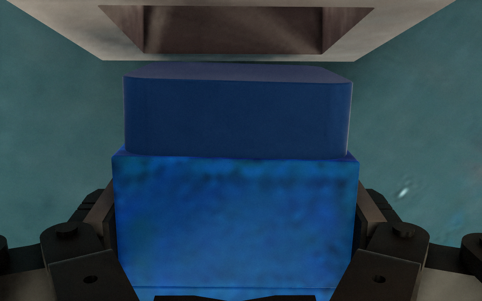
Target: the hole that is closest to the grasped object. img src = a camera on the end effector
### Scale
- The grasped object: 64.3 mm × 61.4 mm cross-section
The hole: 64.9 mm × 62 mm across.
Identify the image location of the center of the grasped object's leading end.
(237, 69)

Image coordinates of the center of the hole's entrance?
(235, 35)

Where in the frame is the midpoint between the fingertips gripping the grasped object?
(235, 202)

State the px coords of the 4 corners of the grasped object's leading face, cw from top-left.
(114, 77), (154, 60), (319, 63), (360, 81)

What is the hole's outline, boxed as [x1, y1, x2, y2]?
[96, 4, 375, 54]

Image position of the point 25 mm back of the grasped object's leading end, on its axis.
(236, 147)

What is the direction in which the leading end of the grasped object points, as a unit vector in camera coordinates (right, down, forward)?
[0.02, -0.97, -0.25]

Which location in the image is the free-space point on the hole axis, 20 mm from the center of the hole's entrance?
(235, 102)

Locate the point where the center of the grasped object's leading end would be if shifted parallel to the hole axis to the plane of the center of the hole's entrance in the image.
(237, 38)

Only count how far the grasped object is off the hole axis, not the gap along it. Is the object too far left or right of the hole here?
right

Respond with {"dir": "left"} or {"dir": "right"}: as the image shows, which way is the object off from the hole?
{"dir": "right"}

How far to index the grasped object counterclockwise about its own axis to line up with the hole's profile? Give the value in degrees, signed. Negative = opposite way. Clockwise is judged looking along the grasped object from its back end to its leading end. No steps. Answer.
-1.0

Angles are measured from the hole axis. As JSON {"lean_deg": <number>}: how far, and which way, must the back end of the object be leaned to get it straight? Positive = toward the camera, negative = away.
{"lean_deg": 13.2}

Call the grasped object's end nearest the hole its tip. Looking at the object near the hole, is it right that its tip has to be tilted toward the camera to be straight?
No

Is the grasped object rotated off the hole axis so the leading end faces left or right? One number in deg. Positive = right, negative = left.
0.9

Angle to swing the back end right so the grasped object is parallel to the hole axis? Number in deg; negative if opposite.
0.9

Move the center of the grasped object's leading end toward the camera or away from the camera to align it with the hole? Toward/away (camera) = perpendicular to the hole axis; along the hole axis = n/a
toward

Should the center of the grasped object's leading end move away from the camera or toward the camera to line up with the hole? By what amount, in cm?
0.4 cm toward
